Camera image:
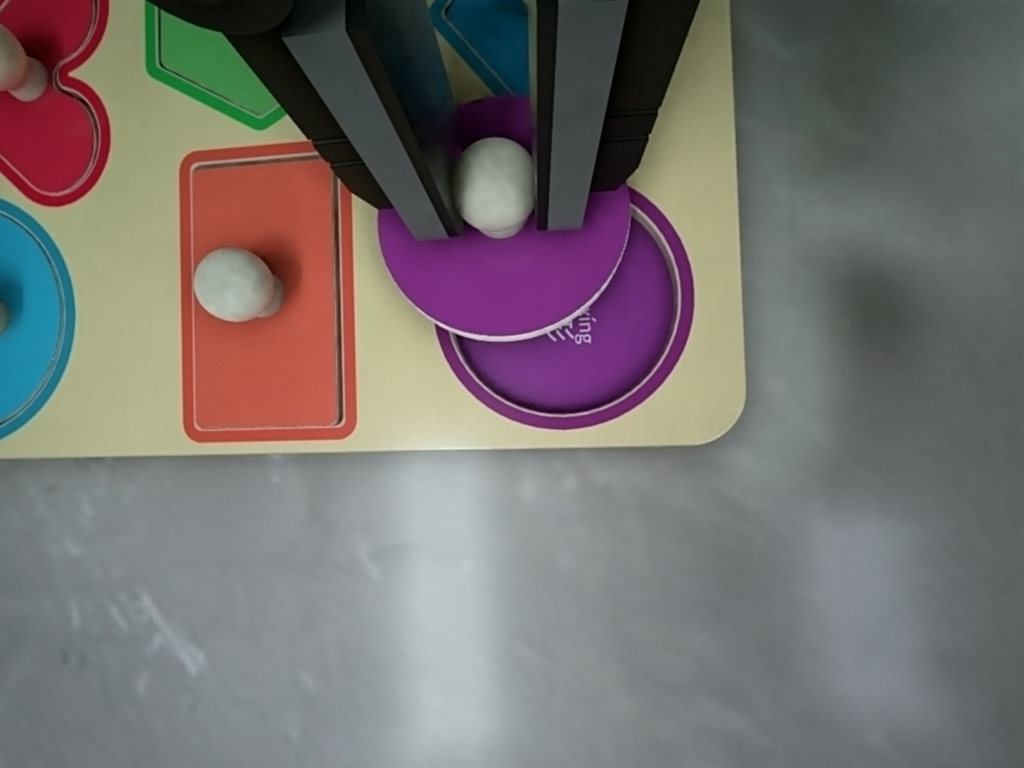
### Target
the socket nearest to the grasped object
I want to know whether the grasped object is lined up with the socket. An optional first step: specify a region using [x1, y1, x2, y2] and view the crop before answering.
[200, 0, 800, 600]
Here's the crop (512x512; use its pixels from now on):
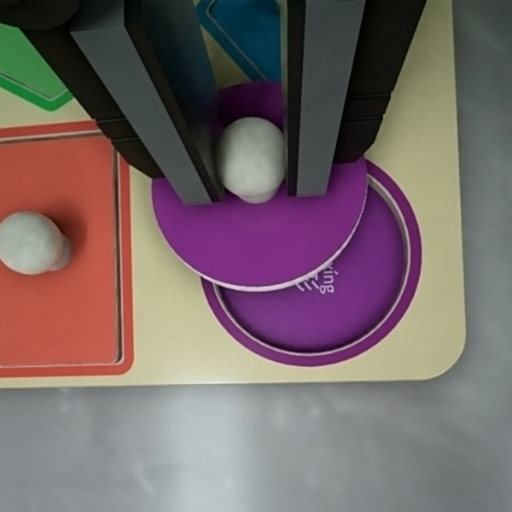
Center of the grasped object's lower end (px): (258, 189)
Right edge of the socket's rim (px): (407, 238)
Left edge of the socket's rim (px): (211, 271)
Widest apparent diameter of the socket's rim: 199 px
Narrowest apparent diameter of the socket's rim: 191 px
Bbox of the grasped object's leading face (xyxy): [157, 92, 364, 291]
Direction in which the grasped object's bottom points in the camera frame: [0.08, 0.11, 0.99]
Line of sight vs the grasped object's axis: 27.7 deg
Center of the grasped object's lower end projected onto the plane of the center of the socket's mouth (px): (262, 202)
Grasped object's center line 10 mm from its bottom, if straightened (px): (251, 166)
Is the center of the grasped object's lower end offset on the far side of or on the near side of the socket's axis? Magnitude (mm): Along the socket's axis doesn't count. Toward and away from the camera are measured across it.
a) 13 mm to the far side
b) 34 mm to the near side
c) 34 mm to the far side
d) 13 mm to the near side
a
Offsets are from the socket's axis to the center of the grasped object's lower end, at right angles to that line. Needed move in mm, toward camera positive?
13 mm
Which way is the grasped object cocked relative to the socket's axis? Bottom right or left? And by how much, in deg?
1.3 deg left
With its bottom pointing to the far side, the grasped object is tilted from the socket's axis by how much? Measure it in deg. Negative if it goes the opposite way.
-5.4
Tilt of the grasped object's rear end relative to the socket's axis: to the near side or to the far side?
Far side
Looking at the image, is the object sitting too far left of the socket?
Yes
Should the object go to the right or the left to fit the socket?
It should go to the right.
